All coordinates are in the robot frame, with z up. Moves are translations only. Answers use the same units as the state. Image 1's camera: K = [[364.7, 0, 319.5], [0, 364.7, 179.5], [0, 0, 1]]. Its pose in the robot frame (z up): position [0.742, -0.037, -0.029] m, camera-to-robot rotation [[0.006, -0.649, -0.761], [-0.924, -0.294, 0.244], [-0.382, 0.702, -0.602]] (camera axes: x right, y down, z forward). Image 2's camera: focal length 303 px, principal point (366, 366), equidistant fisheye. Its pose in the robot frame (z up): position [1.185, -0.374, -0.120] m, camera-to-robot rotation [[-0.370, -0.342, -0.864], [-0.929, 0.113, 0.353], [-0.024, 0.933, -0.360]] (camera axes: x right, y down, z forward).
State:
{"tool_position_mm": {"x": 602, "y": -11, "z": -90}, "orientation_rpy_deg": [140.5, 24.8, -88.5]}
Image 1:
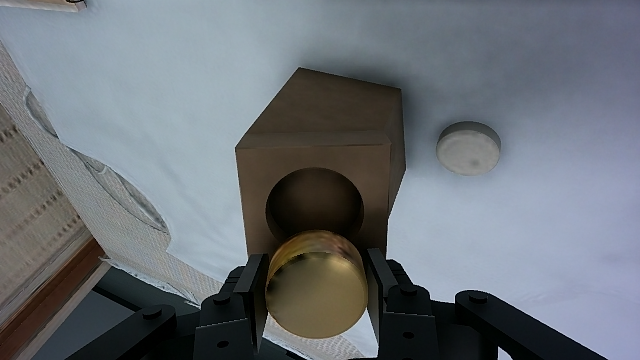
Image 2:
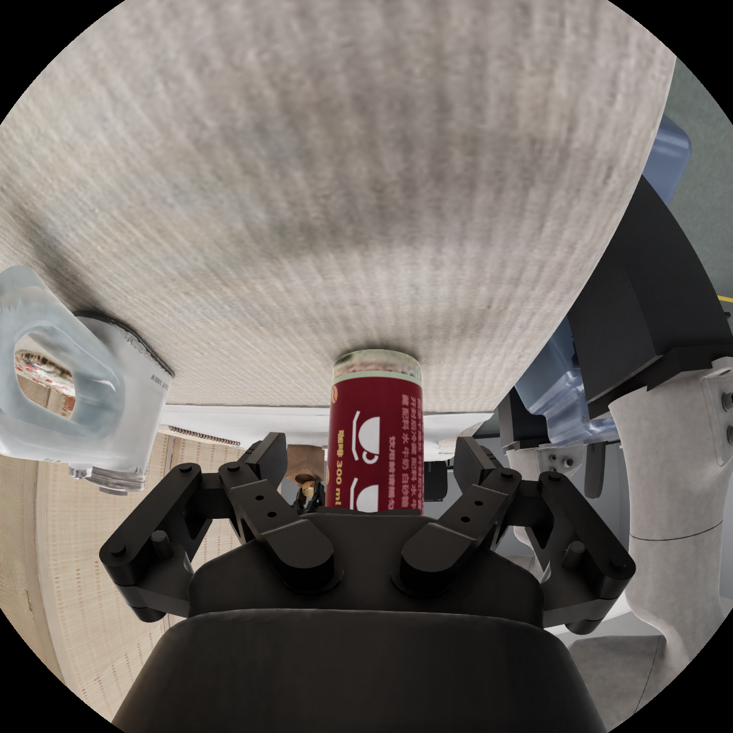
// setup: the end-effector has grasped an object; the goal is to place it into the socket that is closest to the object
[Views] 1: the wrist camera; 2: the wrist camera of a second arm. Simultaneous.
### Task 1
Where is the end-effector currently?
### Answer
{"x": 602, "y": -11, "z": -90}
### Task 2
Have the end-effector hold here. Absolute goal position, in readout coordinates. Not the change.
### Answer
{"x": 602, "y": -11, "z": -90}
